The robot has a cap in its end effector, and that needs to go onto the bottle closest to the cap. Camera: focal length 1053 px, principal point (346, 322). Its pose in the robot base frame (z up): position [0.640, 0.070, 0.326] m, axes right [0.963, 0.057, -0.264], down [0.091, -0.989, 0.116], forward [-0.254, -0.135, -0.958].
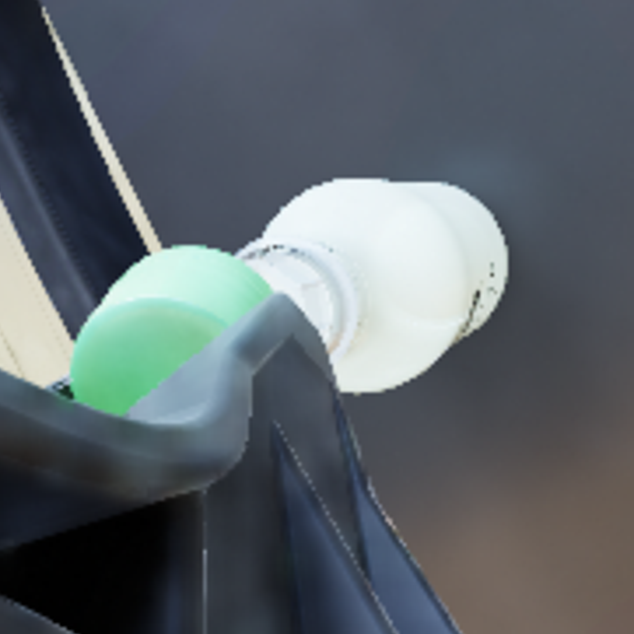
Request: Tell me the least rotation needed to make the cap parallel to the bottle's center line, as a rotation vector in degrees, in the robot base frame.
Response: [-16, -8, 0]

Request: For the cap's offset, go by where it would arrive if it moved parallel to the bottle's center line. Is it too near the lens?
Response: Yes

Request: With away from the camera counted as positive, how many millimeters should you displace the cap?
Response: 2 mm

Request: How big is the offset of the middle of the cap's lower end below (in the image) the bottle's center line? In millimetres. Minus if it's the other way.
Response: 0

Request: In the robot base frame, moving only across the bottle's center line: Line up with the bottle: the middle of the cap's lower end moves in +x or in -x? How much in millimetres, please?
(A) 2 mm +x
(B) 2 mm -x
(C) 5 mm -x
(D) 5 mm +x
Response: B

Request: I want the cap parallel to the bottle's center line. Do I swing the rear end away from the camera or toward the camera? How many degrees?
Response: 2° away

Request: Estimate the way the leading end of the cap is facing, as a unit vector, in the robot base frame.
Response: [-0.14, 0.28, -0.95]

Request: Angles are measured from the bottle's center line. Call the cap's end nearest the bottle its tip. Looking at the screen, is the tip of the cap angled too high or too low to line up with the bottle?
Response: Too high

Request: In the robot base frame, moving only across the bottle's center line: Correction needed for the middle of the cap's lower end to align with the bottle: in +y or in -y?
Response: -y
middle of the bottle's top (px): (250, 320)
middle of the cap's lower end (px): (199, 334)
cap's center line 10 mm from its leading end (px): (179, 366)
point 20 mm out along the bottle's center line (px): (200, 336)
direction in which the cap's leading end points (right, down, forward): [0.13, -0.40, 0.91]
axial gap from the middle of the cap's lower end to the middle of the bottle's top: 25 mm
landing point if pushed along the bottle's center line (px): (261, 314)
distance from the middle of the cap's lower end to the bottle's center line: 2 mm
